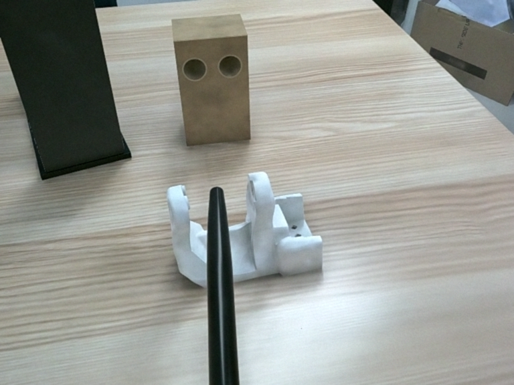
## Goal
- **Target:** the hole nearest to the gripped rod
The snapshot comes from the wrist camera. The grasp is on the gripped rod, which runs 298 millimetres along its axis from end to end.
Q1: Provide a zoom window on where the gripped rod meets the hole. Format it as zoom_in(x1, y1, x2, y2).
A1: zoom_in(60, 0, 300, 240)
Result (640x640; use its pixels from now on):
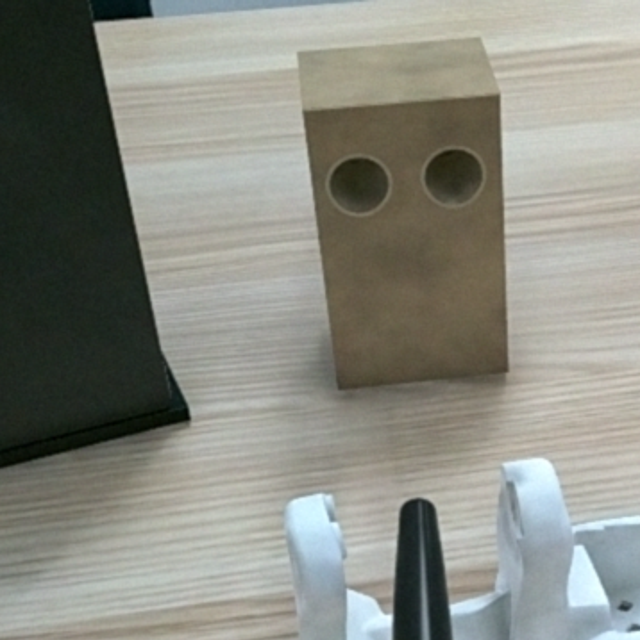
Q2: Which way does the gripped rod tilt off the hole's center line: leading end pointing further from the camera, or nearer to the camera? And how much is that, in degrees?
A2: nearer, 6°
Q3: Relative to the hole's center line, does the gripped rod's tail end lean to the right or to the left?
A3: left
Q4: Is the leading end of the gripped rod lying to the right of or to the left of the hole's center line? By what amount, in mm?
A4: right, 2.0 mm
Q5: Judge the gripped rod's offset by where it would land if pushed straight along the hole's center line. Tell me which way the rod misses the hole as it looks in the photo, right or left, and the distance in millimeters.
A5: Right, 2.0 millimeters
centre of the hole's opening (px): [359, 185]
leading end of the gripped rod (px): [417, 505]
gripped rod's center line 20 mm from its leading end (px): [420, 584]
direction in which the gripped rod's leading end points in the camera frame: [-0.08, -0.72, 0.69]
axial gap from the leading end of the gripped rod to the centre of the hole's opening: 135.4 mm
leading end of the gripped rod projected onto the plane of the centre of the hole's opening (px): [366, 185]
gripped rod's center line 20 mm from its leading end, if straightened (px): [428, 575]
